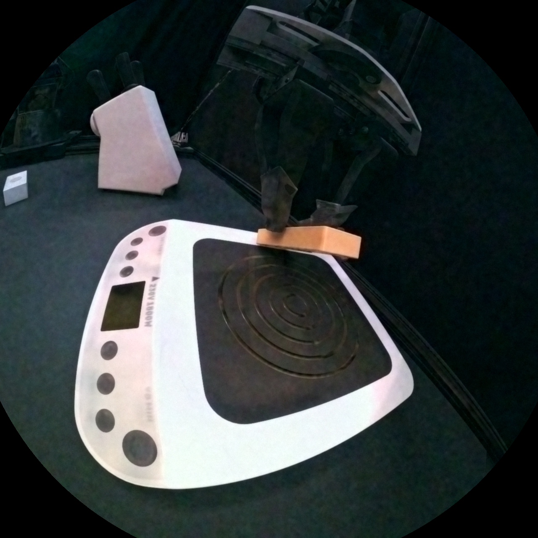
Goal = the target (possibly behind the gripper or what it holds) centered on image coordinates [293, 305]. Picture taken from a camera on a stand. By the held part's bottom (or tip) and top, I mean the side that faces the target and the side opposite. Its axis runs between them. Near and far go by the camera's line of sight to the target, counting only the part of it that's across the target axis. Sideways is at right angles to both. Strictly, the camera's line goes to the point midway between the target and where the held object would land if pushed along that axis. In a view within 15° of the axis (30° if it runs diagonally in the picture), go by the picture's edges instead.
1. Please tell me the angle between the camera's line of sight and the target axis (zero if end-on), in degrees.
51.2
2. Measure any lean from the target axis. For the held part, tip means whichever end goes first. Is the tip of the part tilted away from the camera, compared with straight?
No
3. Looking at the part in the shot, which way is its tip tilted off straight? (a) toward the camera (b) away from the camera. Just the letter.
a
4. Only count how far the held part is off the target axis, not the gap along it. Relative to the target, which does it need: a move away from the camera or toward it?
toward
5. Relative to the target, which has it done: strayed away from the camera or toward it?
away
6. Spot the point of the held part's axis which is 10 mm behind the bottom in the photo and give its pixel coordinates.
x=299, y=234
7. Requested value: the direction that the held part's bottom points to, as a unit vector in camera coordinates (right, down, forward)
[-0.16, 0.98, 0.09]
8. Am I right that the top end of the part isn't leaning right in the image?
Yes
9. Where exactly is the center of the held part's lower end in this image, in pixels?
x=297, y=250
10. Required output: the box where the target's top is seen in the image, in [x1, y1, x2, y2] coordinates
[166, 218, 421, 492]
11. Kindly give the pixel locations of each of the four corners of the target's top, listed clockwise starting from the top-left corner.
x=168, y=218, x=325, y=246, x=421, y=386, x=166, y=492
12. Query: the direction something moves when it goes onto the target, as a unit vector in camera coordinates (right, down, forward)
[-0.37, 0.75, 0.55]
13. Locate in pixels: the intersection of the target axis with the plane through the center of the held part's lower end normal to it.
x=311, y=278
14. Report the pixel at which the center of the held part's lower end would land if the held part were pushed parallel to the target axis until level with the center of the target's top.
x=283, y=275
